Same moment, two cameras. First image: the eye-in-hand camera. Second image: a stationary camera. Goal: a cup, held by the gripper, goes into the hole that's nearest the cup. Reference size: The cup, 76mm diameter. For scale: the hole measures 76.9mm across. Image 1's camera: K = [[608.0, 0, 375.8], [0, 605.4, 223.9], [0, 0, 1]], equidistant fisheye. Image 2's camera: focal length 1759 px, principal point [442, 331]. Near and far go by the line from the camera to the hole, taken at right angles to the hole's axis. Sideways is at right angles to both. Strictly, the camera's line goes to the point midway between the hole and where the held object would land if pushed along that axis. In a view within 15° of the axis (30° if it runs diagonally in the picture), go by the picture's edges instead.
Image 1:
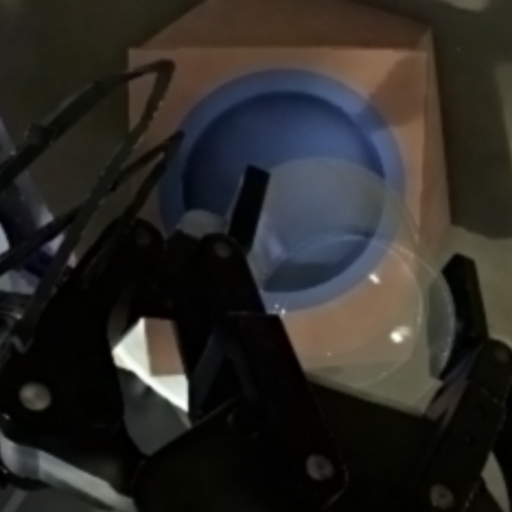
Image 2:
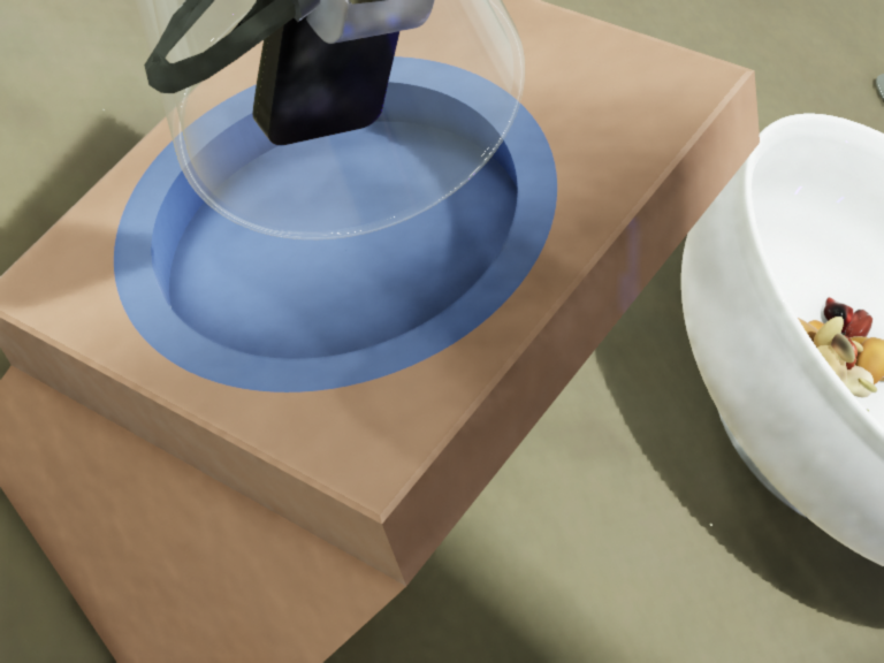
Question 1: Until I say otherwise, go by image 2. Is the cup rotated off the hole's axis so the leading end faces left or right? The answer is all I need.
Right

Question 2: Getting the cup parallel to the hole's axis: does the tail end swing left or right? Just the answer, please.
Right

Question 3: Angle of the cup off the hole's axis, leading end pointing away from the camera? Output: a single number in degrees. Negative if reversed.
6

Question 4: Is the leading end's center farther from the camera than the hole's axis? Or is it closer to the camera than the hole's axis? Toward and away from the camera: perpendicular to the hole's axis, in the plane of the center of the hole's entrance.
Farther

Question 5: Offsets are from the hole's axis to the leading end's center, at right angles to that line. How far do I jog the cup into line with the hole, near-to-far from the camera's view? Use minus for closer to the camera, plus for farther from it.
-23.5 mm

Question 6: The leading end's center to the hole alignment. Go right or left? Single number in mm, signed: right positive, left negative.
-10.6

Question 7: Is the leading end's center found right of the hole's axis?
Yes
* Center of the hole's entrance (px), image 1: [284, 195]
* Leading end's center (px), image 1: [319, 259]
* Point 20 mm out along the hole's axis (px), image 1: [290, 207]
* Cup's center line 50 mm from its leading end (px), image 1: [338, 296]
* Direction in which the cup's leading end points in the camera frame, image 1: [-0.20, -0.16, 0.97]
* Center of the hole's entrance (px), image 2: [332, 211]
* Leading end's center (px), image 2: [347, 94]
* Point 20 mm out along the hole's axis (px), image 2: [307, 141]
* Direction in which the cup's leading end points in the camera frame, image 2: [0.21, 0.54, 0.82]
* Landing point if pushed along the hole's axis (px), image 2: [356, 122]
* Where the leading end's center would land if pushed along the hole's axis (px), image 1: [315, 253]

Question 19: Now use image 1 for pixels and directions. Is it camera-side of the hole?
No.

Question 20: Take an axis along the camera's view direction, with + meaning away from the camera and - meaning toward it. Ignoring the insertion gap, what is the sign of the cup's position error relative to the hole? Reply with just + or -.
+
